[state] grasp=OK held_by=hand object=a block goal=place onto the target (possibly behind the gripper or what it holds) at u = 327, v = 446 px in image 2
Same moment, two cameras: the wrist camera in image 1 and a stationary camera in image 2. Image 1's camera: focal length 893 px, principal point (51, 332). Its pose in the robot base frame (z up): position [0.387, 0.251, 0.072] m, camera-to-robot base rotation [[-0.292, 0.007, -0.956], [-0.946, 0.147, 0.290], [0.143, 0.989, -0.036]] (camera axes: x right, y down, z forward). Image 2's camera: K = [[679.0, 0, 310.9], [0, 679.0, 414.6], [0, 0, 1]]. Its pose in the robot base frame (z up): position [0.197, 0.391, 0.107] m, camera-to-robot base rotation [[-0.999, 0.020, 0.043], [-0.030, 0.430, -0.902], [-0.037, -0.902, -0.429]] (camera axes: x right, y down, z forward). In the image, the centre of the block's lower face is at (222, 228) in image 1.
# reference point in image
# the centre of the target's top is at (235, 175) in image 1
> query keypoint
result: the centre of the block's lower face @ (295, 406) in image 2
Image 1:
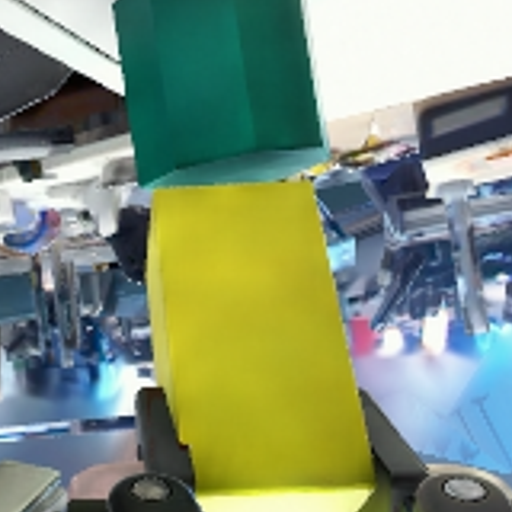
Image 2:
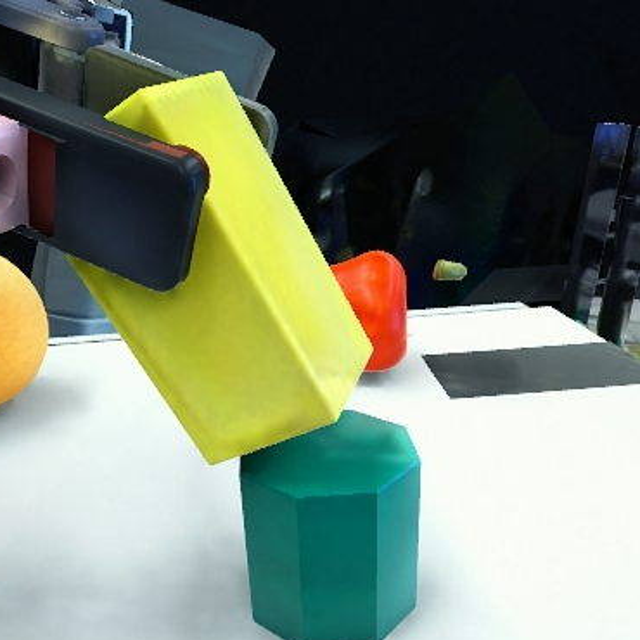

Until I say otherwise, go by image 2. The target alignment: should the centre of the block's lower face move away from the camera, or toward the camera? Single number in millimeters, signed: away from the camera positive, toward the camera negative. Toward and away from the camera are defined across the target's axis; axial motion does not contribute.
+3
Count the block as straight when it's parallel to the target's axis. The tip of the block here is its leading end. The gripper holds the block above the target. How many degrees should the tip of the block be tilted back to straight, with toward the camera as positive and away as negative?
-4°
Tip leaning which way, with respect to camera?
Toward the camera.
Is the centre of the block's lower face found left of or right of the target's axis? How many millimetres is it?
left, 6 mm
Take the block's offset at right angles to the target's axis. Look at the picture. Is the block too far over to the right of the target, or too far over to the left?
left
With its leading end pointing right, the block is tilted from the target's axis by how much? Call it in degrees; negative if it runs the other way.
+27
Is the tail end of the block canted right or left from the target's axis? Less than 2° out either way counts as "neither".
left
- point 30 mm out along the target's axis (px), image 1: (257, 319)
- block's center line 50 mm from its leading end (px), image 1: (258, 465)
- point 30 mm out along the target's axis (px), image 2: (323, 309)
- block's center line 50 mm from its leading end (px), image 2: (154, 176)
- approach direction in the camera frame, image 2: [0.04, 0.90, 0.43]
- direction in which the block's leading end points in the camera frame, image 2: [0.49, 0.81, 0.33]
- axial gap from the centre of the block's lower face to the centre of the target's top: 11 mm
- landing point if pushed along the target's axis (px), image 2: (297, 455)
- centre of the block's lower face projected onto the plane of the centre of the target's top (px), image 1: (214, 173)
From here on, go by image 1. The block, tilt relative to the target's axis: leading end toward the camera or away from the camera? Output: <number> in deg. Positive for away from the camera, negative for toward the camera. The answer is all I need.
+27
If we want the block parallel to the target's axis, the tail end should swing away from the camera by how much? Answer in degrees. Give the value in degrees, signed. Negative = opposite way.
+27
